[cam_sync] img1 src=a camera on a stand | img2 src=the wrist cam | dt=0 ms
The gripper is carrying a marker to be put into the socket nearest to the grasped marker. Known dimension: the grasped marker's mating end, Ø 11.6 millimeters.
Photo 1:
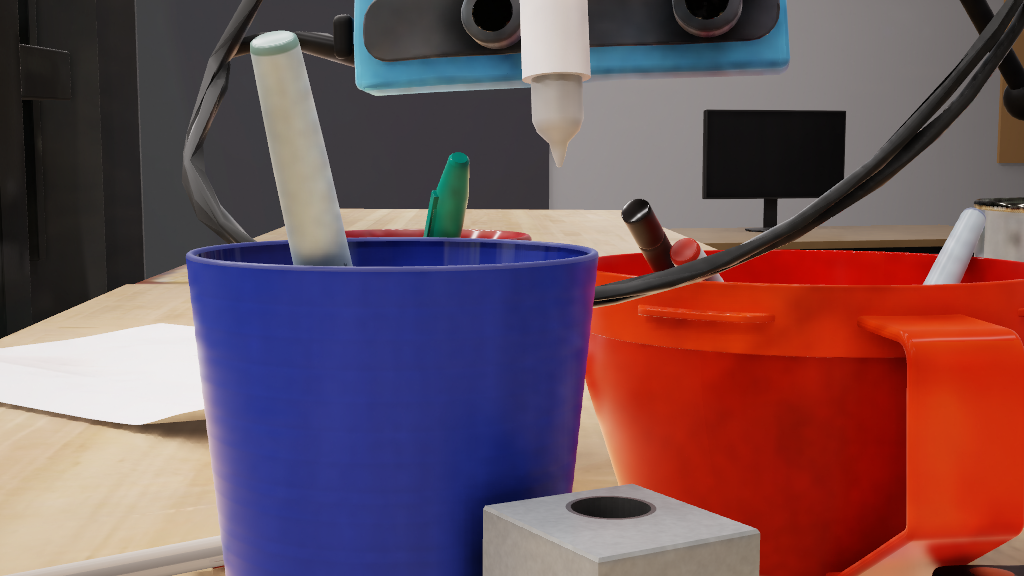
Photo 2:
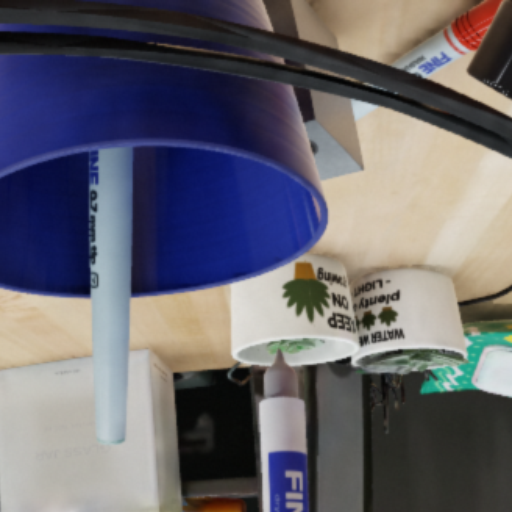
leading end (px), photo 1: [559, 166]
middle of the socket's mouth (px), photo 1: [610, 507]
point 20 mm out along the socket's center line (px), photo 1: [612, 393]
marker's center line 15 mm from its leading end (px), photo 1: [556, 78]
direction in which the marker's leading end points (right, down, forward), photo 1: [0.04, 1.00, -0.03]
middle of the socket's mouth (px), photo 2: [290, 150]
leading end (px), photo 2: [278, 348]
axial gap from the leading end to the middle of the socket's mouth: 58.9 mm
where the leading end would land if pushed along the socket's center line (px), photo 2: [256, 152]
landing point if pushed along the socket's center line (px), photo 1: [556, 507]
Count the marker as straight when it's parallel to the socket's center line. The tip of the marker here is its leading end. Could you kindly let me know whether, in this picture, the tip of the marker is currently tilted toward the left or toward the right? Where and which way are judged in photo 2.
The tip is tilted toward the right.
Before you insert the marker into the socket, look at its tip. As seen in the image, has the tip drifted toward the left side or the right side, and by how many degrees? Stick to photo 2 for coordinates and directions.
The right side, 2 degrees
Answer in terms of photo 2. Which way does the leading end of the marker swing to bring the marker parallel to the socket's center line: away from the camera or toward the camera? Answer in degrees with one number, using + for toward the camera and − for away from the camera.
+8
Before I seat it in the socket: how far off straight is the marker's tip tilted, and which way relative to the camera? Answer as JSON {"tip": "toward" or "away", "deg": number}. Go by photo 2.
{"tip": "away", "deg": 8}
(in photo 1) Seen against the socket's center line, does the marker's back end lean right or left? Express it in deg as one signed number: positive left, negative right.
+3
